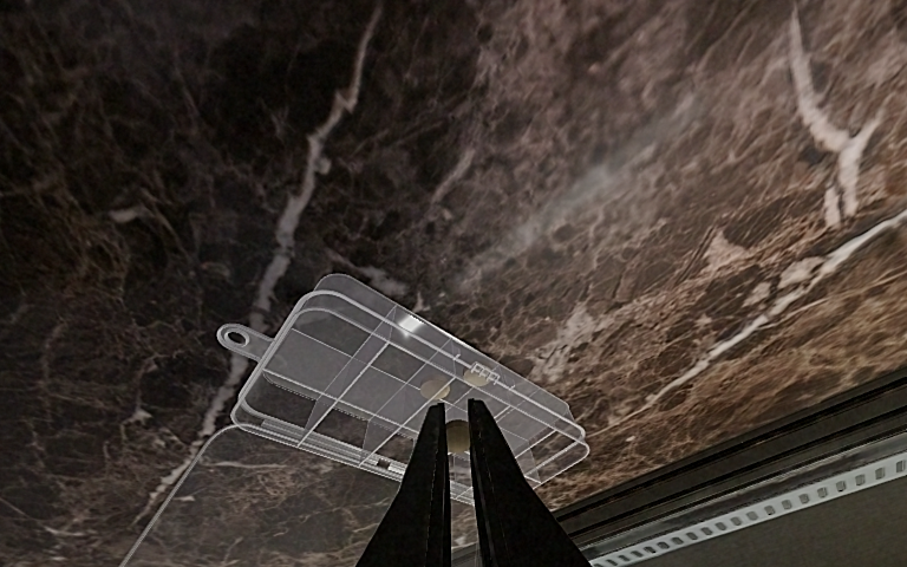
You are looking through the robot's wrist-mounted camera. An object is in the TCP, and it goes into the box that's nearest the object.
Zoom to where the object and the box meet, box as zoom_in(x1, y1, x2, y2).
zoom_in(390, 330, 580, 520)
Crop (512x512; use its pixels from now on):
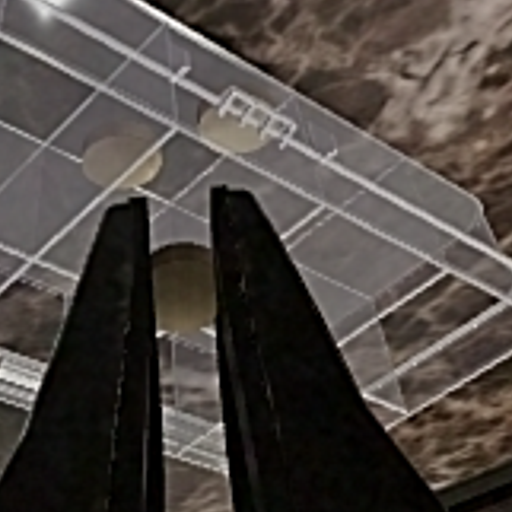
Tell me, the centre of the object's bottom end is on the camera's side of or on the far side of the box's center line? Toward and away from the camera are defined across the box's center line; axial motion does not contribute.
far side
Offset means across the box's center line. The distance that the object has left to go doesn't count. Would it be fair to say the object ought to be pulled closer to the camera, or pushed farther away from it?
pulled
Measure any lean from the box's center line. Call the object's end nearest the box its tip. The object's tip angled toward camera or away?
away
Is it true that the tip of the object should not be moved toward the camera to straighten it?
No
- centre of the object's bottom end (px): (181, 270)
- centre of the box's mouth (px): (178, 232)
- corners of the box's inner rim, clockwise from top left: (37, 259), (178, 129), (322, 204), (177, 317)
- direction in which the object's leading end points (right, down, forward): [-0.04, -0.30, 0.95]
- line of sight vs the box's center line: 55°
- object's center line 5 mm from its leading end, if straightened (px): (184, 307)
